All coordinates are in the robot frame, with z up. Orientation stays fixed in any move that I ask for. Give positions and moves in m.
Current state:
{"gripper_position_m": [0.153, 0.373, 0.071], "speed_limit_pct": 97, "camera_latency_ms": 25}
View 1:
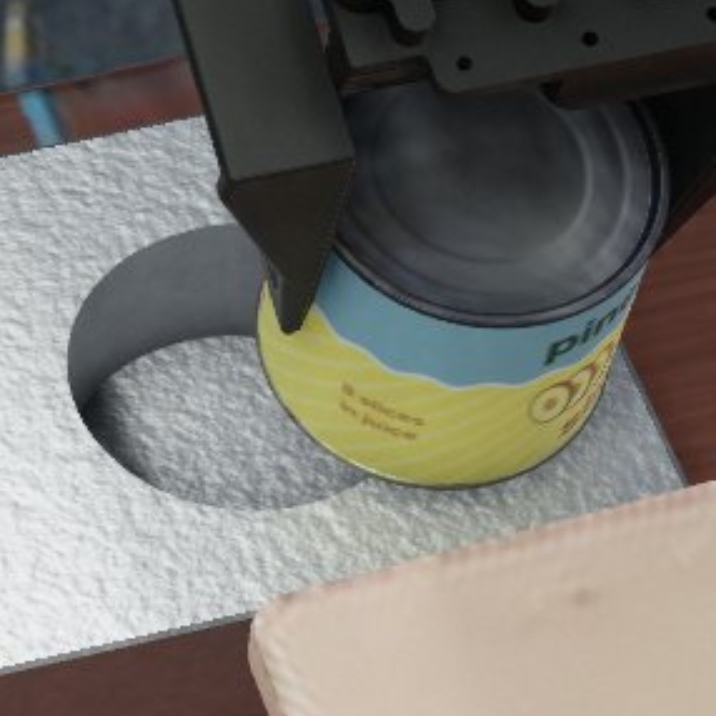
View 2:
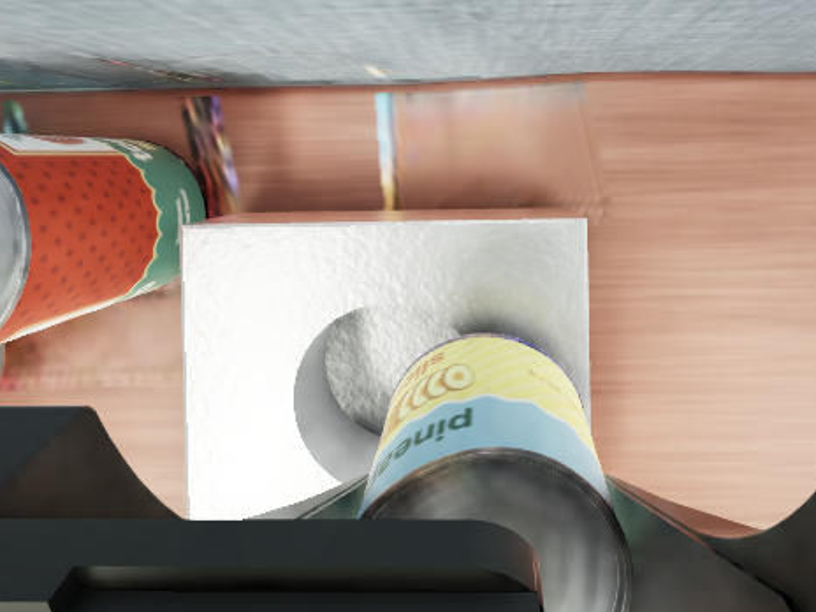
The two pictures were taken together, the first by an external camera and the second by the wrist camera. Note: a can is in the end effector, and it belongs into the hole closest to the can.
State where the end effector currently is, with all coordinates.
[0.153, 0.373, 0.071]
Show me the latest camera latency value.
25 ms
